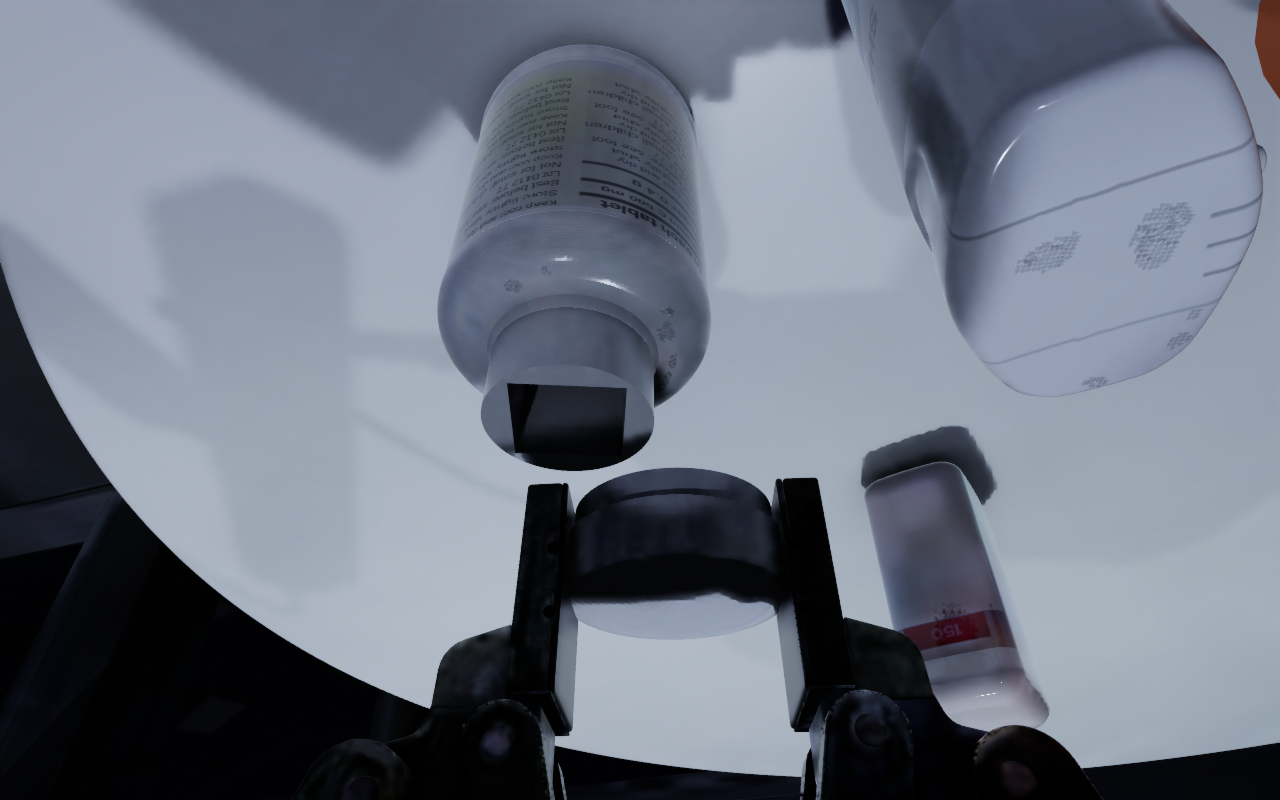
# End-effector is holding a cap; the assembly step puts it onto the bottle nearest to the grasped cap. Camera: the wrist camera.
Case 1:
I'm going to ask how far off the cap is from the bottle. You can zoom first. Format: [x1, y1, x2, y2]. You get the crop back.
[360, 120, 990, 750]
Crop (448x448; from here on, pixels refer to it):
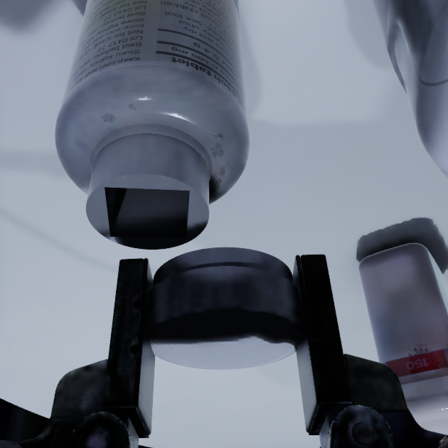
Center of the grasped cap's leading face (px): (222, 283)
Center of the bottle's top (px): (147, 215)
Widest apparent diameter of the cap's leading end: 139 px
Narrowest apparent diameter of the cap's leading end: 65 px
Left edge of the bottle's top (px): (85, 213)
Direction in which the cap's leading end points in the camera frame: [-0.01, -0.81, 0.59]
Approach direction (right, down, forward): [0.00, -0.77, 0.64]
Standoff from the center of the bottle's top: 13.3 mm
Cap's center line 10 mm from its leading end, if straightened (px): (223, 317)
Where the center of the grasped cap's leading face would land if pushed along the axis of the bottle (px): (221, 241)
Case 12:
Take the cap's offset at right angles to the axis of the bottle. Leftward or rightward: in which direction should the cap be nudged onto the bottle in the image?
Leftward
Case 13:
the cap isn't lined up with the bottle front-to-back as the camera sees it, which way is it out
back, away from the camera
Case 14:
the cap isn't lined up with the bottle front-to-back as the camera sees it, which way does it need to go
forward, toward the camera
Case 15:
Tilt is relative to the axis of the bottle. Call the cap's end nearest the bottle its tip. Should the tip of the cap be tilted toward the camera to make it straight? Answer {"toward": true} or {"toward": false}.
{"toward": false}
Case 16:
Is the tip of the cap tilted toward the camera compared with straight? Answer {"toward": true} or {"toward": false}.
{"toward": true}
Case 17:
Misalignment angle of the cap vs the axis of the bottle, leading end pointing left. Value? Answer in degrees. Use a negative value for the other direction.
+1
